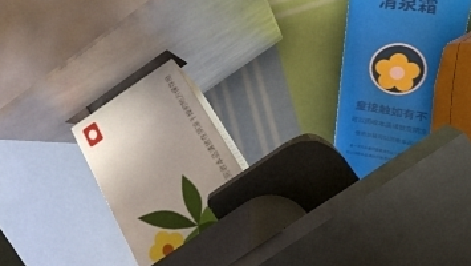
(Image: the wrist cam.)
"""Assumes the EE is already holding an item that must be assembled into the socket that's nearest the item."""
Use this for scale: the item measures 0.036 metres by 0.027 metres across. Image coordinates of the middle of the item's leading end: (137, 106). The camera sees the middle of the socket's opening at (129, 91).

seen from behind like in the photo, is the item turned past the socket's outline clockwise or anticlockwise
clockwise
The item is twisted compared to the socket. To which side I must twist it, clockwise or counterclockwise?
Counterclockwise
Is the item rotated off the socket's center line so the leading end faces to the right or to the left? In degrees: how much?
Right, 2°
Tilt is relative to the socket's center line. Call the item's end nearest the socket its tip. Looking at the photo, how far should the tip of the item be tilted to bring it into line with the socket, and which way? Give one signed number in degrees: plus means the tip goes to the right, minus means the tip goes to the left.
-2°
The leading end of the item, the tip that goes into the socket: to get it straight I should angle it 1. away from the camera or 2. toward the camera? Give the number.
2
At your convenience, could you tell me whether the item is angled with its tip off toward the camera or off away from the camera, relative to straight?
Away
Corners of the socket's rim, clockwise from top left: (64, 122), (166, 49), (188, 63), (97, 126)
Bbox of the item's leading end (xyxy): [69, 57, 198, 148]
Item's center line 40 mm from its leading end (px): (202, 220)
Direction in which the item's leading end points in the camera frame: [-0.45, -0.75, 0.49]
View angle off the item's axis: 64°
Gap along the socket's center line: 5 mm
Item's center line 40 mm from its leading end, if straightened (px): (209, 221)
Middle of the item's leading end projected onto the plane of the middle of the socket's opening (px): (128, 91)
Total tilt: 13°
